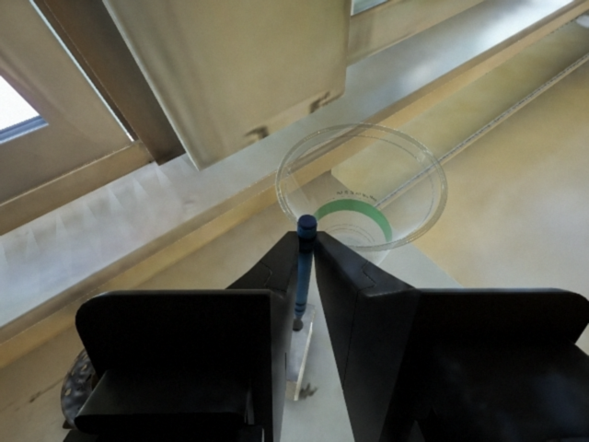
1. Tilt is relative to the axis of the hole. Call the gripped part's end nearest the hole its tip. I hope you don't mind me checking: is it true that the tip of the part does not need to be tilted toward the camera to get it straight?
No
